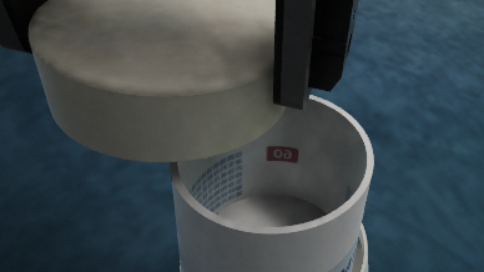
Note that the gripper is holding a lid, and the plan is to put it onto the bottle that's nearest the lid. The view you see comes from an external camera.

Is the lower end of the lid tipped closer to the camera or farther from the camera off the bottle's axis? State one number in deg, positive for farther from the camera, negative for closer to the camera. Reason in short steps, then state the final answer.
If it were straight, the lid would be seen about 52° from end-on
It's seen about 54° from end-on
Its rear end leans 54 - 52 = 2° farther from the camera, so its lower end points closer to the camera
So: -2
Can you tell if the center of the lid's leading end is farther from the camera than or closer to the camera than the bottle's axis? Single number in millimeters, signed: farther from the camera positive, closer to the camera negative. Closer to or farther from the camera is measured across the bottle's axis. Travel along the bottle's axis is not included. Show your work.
Lower end at (178, 87), bottle at (276, 150)
Gap along the axis ≈ 7.8 mm
Pushed straight on, it lands at (181, 111)
Its miss has a component of 44.1 px farther from the camera
Scale that way ≈ 2.74 px/mm
Offset = 44.1 / 2.74 = 16.1 mm
So: 16.1
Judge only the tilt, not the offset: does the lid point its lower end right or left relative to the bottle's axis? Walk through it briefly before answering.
Lower end at (178, 87)
10 mm back along its center line: (176, 53)
If it were straight, that would be at (175, 54)
The difference has a component of 1.4 px right
At about 4.64 px/mm, that's 1.4 / 4.64 = 0.3 mm
Its rear end leans asin(0.3 / 10) = 2° that way, so its lower end points left
So: left
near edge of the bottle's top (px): (287, 233)
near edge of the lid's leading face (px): (171, 163)
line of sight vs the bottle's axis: 44 degrees
